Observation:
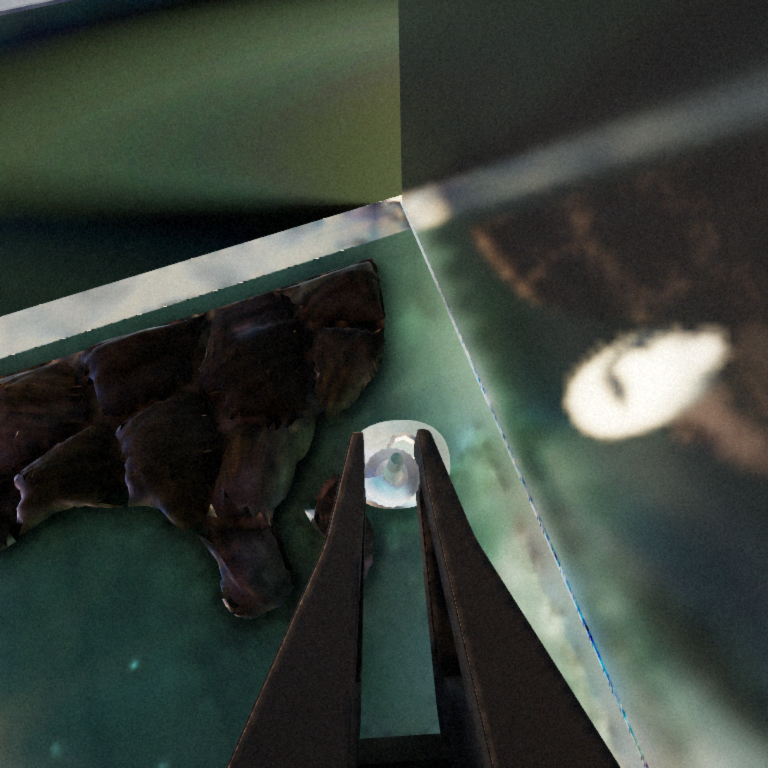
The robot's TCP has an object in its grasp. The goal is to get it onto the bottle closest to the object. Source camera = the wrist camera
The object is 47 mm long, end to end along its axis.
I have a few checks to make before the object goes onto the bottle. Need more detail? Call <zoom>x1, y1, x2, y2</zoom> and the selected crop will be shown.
<zoom>300, 370, 500, 570</zoom>
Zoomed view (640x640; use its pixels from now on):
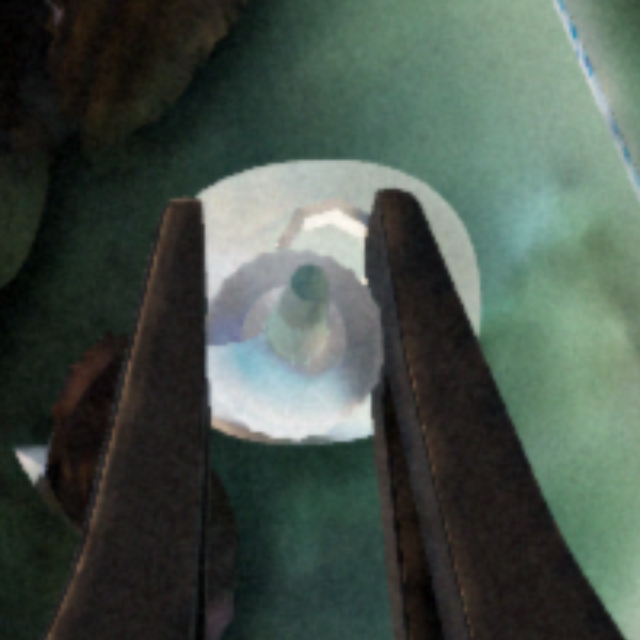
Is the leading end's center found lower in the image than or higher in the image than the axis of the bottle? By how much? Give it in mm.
12.3 mm lower
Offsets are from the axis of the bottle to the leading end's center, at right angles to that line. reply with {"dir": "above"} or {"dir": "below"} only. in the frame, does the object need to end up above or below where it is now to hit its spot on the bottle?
{"dir": "above"}
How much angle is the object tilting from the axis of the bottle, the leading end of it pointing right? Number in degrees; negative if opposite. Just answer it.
0
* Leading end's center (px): (290, 349)
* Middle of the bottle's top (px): (331, 252)
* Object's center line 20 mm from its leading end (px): (296, 327)
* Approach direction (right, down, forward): [-0.01, 0.32, 0.95]
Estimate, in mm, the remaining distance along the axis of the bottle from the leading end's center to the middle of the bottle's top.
Hard to tell from nearly end-on: roughly 12 to 27 mm. A side view would settle it.
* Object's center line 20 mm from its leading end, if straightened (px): (297, 327)
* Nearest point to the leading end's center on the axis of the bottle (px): (343, 220)
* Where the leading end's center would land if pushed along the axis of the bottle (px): (285, 365)
